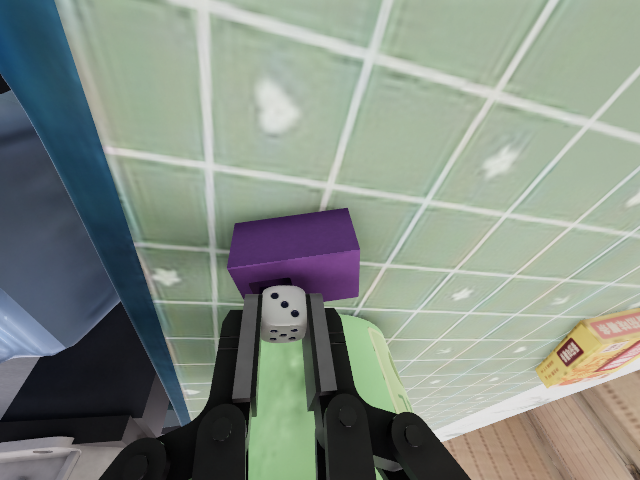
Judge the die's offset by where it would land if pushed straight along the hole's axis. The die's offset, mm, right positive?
4.1 mm
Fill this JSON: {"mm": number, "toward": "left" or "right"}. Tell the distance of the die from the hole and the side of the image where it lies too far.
{"mm": 4.1, "toward": "right"}
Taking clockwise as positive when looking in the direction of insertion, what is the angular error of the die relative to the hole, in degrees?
14°
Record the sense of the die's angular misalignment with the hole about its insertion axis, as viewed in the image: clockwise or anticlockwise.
clockwise
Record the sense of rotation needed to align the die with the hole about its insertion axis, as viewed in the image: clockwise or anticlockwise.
anticlockwise
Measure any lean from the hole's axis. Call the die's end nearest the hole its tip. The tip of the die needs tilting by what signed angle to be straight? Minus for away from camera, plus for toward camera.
-4°
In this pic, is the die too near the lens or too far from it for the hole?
Too near
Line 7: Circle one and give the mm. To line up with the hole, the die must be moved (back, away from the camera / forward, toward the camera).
Back, away from the camera, 4.4 mm
